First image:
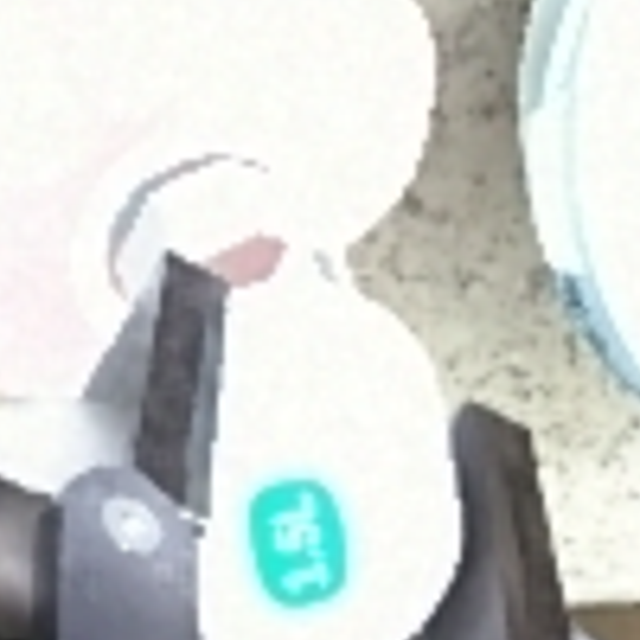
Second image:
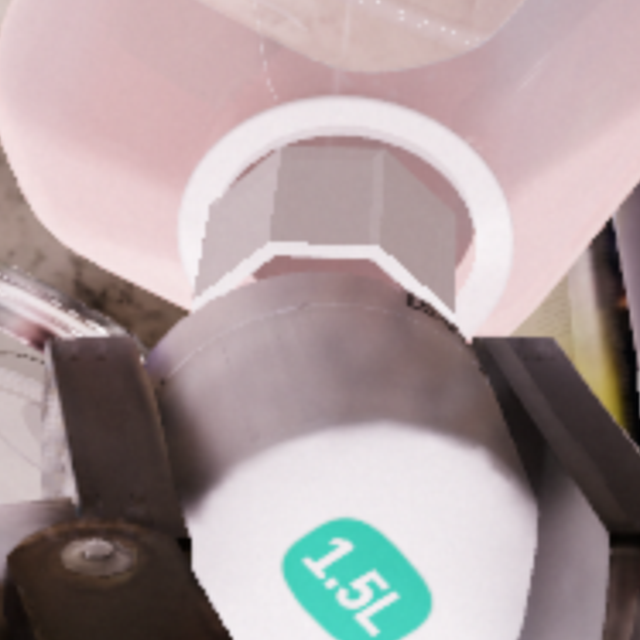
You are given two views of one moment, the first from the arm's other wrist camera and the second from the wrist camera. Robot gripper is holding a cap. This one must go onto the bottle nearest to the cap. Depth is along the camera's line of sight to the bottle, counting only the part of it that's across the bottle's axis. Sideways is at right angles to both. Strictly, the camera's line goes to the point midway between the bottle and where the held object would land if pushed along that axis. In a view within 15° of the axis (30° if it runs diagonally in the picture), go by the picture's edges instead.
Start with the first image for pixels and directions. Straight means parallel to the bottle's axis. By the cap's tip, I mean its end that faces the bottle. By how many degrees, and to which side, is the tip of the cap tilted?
11.8° to the right
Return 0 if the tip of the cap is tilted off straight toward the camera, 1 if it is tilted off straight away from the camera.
1
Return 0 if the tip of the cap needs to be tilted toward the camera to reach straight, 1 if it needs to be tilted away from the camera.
0
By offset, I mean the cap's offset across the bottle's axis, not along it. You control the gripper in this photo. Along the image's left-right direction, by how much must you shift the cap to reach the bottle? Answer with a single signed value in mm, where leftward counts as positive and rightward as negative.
-1.7 mm
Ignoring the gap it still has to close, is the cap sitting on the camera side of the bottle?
No
